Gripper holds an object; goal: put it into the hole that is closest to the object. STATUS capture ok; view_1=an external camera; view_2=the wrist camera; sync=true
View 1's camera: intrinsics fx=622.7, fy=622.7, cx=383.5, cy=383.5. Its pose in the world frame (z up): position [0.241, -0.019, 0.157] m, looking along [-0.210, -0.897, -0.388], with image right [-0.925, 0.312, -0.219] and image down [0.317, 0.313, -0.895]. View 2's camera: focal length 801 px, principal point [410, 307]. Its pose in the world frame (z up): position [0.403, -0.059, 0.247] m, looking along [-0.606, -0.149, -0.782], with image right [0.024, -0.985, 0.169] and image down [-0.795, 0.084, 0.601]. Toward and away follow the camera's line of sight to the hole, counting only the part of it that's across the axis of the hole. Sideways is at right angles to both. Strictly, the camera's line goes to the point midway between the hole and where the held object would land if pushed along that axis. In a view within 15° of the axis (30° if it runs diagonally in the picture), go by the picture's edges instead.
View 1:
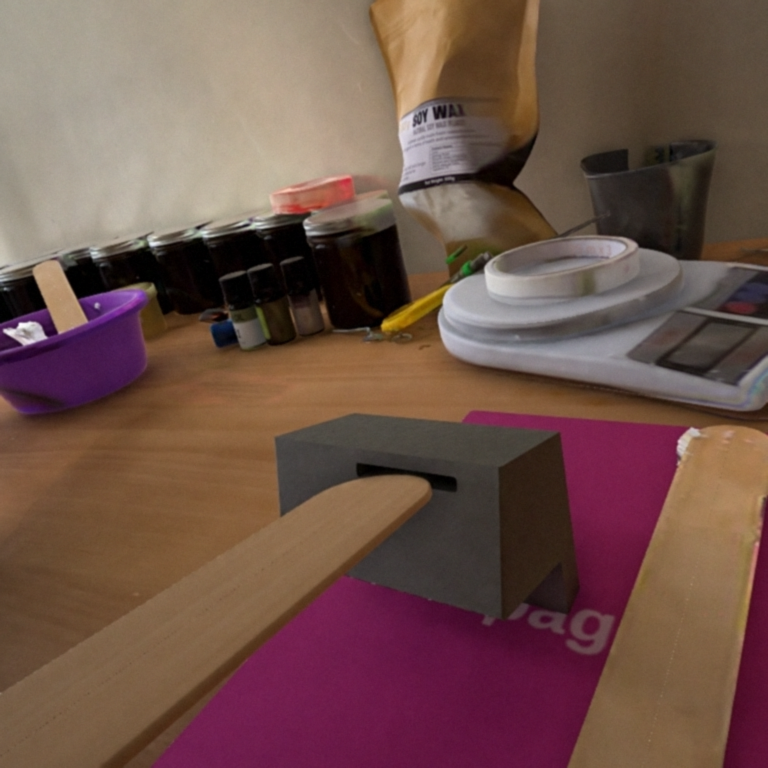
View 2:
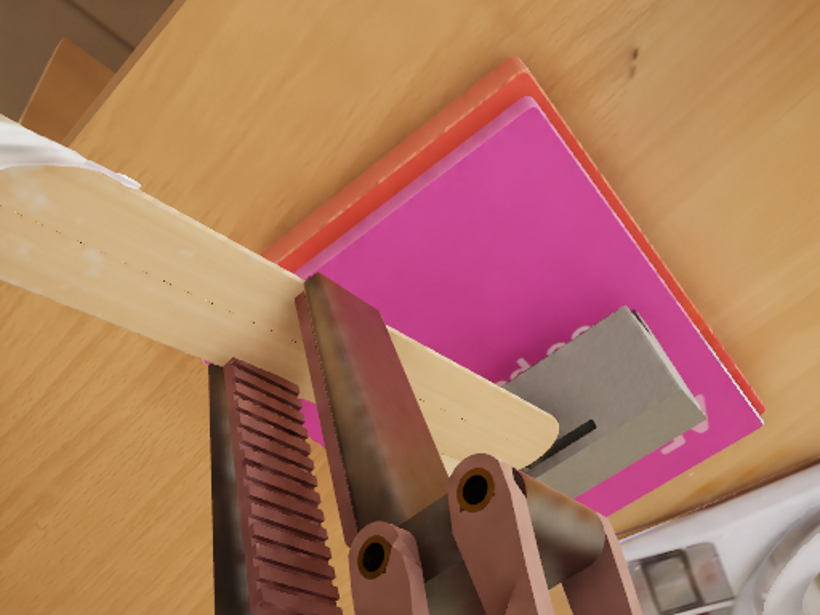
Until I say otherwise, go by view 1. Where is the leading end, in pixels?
[397, 477]
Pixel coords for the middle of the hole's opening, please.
[403, 476]
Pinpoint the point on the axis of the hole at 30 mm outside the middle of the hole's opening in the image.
[318, 518]
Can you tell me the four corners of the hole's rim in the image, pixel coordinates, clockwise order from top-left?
[355, 462], [456, 477], [457, 493], [356, 476]
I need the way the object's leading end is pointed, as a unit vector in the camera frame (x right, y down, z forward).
[0.50, -0.21, 0.84]
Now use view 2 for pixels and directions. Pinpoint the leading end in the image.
[540, 453]
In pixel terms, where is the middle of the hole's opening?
[558, 445]
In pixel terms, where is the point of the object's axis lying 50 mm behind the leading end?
[450, 410]
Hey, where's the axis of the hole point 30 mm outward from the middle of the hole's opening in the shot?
[520, 422]
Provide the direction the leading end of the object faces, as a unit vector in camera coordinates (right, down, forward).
[0.60, 0.36, 0.72]
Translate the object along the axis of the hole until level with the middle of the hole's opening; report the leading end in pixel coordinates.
[550, 459]
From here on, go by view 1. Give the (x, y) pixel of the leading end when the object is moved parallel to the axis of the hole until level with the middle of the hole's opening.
[418, 467]
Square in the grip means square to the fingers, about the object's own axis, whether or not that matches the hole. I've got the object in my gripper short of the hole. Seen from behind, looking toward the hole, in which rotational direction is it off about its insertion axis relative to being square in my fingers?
Counter-clockwise
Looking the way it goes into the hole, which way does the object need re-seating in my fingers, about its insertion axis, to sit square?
Clockwise
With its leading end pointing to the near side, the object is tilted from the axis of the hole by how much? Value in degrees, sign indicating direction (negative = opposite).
-2
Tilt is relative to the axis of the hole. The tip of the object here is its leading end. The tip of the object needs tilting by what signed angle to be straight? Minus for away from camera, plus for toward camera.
+2°
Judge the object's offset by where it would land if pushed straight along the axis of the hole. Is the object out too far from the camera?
No
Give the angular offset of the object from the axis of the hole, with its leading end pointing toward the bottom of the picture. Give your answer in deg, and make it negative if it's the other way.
-6
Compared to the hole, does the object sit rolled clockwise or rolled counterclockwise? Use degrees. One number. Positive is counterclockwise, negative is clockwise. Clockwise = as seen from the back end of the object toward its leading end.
+7
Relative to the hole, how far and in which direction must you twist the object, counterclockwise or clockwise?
Twist it 7° clockwise.
